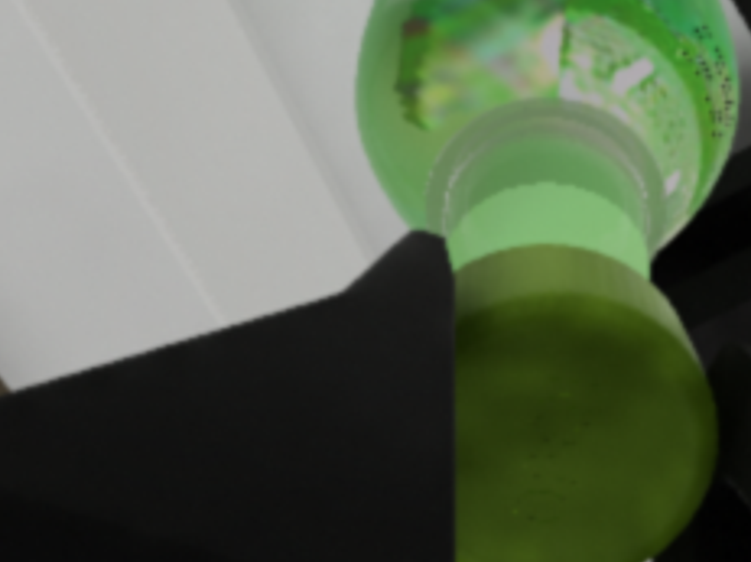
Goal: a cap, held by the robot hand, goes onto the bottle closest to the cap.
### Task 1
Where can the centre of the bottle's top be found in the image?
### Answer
(545, 275)
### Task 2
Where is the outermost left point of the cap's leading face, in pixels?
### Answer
(386, 394)
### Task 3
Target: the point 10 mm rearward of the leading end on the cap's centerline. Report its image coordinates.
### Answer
(551, 437)
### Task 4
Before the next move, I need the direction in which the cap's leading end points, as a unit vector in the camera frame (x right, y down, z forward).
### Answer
[-0.07, -0.38, 0.92]
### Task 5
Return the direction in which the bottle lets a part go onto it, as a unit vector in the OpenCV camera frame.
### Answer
[0.02, -0.57, 0.82]
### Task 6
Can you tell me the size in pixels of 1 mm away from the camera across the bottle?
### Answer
6.8
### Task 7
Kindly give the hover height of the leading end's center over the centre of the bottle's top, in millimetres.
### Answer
33 mm
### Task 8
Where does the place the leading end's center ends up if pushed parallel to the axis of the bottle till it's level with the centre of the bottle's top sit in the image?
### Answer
(544, 222)
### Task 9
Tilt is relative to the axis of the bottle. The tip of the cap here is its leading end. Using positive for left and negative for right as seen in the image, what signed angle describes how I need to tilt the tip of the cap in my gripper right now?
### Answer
-5°
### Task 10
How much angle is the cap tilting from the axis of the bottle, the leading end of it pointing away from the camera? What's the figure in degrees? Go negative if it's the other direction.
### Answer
13
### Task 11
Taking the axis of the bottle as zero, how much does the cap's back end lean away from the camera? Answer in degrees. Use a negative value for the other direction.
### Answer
-13
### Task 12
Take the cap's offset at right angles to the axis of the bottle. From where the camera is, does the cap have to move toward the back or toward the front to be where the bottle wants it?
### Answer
back
